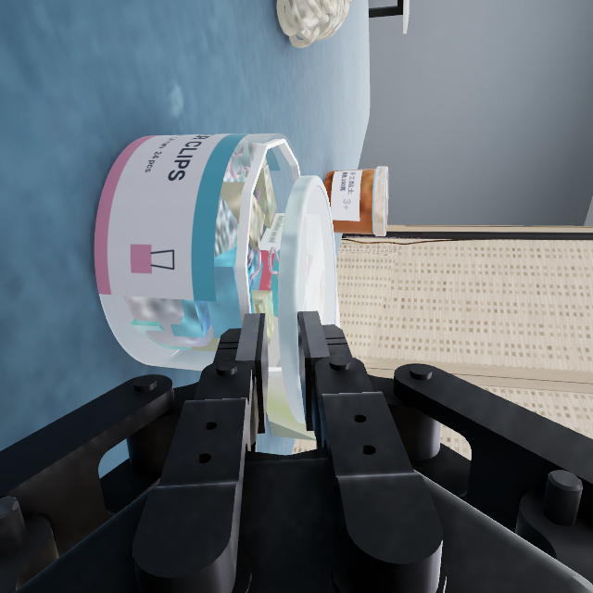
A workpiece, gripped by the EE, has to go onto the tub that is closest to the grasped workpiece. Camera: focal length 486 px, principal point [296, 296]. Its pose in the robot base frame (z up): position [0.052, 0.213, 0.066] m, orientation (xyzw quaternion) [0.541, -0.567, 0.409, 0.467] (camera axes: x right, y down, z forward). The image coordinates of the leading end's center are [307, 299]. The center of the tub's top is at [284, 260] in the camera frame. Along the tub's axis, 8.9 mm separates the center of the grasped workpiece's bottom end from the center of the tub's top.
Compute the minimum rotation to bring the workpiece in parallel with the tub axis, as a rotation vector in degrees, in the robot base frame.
[-1, -2, 0]
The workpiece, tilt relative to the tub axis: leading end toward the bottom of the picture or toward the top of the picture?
Down
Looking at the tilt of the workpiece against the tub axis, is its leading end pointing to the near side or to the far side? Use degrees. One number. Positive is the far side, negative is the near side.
-1
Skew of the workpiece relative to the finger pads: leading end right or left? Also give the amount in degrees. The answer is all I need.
Left, 76°
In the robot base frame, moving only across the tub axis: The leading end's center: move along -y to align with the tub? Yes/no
No
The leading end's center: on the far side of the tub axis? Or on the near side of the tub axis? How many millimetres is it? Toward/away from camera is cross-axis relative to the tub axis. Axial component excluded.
Far side, 7.6 mm
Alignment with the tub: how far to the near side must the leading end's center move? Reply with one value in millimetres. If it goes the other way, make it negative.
7.6
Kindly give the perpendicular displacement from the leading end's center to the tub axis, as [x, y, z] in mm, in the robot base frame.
[16.4, 6.8, 0.0]
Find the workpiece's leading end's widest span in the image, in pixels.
246 px
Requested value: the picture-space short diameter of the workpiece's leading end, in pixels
48 px
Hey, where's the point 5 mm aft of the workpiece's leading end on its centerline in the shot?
[319, 299]
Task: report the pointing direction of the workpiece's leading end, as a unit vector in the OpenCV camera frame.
[-0.98, 0.00, 0.21]
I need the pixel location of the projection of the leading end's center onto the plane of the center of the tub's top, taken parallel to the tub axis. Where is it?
[287, 298]
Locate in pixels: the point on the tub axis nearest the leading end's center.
[304, 261]
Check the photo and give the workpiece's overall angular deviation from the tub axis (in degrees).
2°
